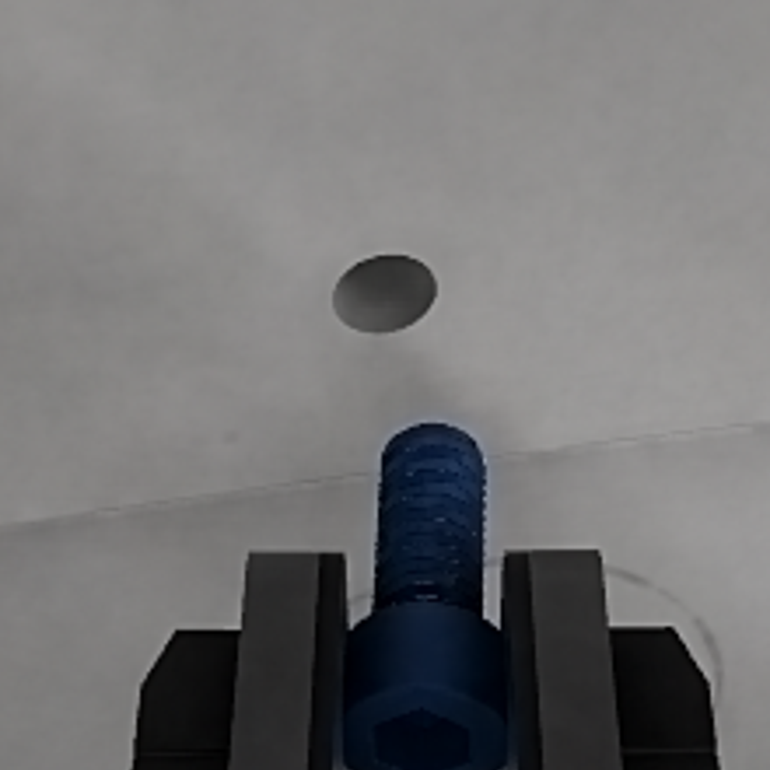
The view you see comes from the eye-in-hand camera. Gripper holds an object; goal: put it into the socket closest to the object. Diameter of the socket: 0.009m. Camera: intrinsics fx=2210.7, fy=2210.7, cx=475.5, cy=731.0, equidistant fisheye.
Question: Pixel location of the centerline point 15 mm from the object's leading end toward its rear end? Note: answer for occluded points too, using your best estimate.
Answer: (428, 604)

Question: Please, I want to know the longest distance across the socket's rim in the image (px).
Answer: 104 px

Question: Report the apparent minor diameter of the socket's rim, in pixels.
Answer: 76 px

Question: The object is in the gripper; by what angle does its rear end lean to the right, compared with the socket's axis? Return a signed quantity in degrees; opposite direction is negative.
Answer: -11.4

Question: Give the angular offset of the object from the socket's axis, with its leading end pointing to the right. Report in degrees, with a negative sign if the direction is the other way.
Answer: 11.4

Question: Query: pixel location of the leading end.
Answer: (433, 460)

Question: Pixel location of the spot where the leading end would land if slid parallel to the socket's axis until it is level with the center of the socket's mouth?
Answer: (382, 259)

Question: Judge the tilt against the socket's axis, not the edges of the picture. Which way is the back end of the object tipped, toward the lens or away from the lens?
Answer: Toward the lens

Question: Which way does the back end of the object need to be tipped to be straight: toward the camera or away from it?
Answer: The back end needs to be tipped away from the camera.

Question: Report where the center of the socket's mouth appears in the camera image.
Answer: (384, 295)

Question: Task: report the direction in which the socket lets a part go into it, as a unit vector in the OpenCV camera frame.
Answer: [-0.19, -0.79, 0.59]

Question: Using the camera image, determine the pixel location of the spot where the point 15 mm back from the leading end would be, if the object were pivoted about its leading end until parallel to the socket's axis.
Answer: (470, 605)

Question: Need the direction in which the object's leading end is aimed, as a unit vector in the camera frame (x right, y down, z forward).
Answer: [0.01, -0.78, 0.62]

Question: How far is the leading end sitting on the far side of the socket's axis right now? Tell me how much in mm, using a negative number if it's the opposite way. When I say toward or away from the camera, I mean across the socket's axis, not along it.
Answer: -4.2

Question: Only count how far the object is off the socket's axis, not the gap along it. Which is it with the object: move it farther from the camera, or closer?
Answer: Move it farther from the camera, 4.2 mm.
